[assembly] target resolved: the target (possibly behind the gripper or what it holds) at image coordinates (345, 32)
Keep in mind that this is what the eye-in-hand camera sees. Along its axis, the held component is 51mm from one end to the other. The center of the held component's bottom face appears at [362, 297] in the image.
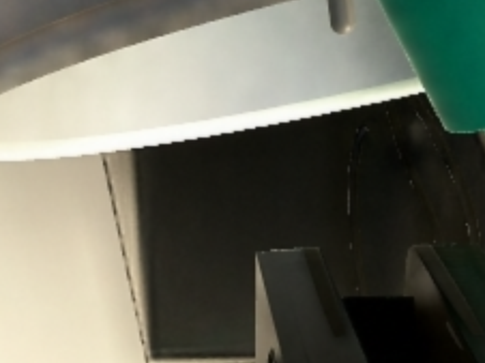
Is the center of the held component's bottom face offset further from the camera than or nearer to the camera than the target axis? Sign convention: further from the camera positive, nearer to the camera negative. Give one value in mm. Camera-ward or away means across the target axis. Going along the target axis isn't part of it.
5.1

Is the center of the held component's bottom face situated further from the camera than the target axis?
Yes

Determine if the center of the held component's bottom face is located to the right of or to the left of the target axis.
Left

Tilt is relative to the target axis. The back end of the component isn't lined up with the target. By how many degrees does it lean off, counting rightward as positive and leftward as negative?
-10°

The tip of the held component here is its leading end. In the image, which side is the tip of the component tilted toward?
Right
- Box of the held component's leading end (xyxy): [304, 294, 420, 299]
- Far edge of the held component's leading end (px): [362, 296]
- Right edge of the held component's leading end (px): [420, 295]
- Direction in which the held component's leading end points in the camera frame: [-0.04, -1.00, -0.05]
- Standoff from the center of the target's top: 27.3 mm
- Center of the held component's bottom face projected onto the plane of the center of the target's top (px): [309, 48]
